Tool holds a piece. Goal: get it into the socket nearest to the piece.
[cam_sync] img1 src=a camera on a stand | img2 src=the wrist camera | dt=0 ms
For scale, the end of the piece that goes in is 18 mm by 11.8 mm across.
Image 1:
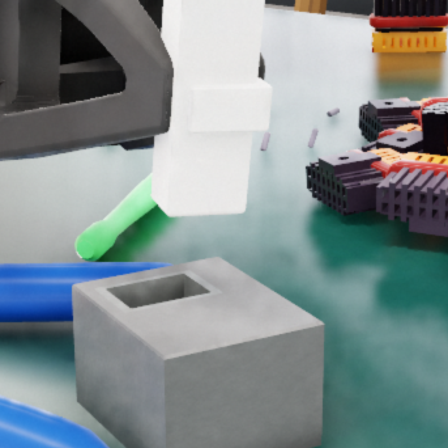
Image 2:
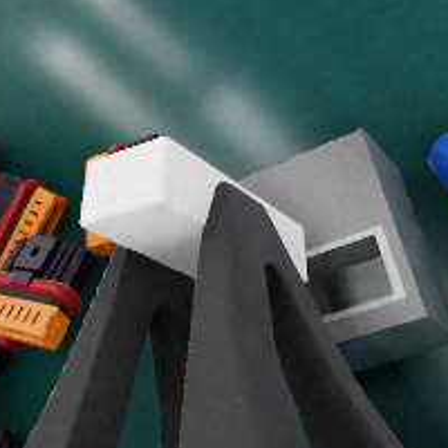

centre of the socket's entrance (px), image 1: (158, 290)
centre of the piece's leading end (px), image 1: (197, 207)
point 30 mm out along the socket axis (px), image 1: (155, 158)
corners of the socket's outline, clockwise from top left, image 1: (104, 288), (183, 273), (211, 292), (131, 308)
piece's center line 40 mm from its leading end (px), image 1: (211, 24)
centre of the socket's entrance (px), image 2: (343, 276)
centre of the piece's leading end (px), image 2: (269, 263)
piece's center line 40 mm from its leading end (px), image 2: (150, 196)
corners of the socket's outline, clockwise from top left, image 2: (297, 261), (374, 233), (394, 293), (311, 319)
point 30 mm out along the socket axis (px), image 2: (285, 239)
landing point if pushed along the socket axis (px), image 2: (305, 283)
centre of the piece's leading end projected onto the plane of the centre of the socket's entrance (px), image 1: (198, 285)
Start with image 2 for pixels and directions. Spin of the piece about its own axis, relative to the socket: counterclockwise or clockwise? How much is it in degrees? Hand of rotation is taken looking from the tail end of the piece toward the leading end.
clockwise, 9°
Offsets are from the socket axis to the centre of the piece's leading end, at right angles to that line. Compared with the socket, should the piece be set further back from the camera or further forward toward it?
Further forward
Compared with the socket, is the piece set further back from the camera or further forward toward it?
Further back
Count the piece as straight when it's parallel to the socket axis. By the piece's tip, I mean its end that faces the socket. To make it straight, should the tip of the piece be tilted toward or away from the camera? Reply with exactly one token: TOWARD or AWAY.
AWAY
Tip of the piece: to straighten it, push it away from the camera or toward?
Away
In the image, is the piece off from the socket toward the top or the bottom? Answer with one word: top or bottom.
bottom
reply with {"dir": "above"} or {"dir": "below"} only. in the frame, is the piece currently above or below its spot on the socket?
{"dir": "below"}
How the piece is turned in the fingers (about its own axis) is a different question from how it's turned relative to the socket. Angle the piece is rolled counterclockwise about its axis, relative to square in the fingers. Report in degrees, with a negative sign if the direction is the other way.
-8
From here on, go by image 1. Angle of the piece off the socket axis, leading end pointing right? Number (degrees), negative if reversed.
-5
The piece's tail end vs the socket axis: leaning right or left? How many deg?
right, 5°
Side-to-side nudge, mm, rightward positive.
-8.9 mm
